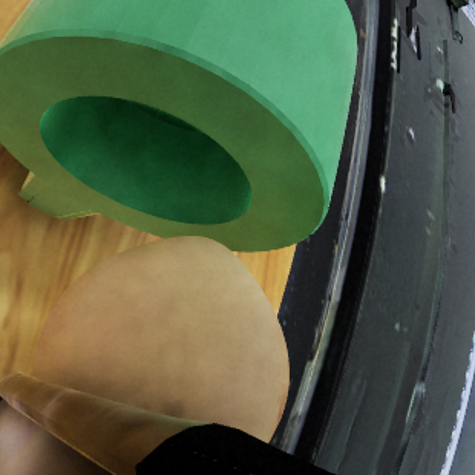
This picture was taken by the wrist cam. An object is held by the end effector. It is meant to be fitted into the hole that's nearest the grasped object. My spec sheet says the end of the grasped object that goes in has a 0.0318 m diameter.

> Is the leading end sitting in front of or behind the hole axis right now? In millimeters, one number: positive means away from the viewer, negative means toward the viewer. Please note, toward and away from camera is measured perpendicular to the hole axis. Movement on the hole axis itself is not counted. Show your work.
Leading end at (210, 242), hole at (142, 169)
Gap along the axis ≈ 7.8 mm
Pushed straight in, it lands at (228, 193)
Its miss has a component of 9.2 px toward the viewer
Scale that way ≈ 3.13 px/mm
Offset = 9.2 / 3.13 = 2.9 mm
Answer: -2.9
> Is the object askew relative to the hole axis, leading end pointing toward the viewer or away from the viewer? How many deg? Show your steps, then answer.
Leading end at (210, 242)
20 mm back along its center line: (157, 384)
If it were straight, that would be at (157, 384)
The difference has a component of 0.4 px away from the viewer
At about 0.89 px/mm, that's 0.4 / 0.89 = 0.4 mm
Its tail end leans asin(0.4 / 20) = 1° that way, so its leading end points toward the viewer
Answer: 1° toward
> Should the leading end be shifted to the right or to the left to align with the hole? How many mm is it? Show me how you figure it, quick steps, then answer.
Leading end at (210, 242), hole at (142, 169)
Gap along the axis ≈ 7.8 mm
Pushed straight in, it lands at (228, 193)
Its miss has a component of 88.7 px to the right
Scale that way ≈ 7.08 px/mm
Offset = 88.7 / 7.08 = 12.5 mm
Answer: 12.5 mm left
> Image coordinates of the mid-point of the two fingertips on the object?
(142, 434)
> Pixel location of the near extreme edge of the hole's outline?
(153, 107)
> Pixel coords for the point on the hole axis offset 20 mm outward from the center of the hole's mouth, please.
(89, 295)
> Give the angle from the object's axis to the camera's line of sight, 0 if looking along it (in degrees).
71
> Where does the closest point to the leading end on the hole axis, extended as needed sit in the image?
(122, 215)
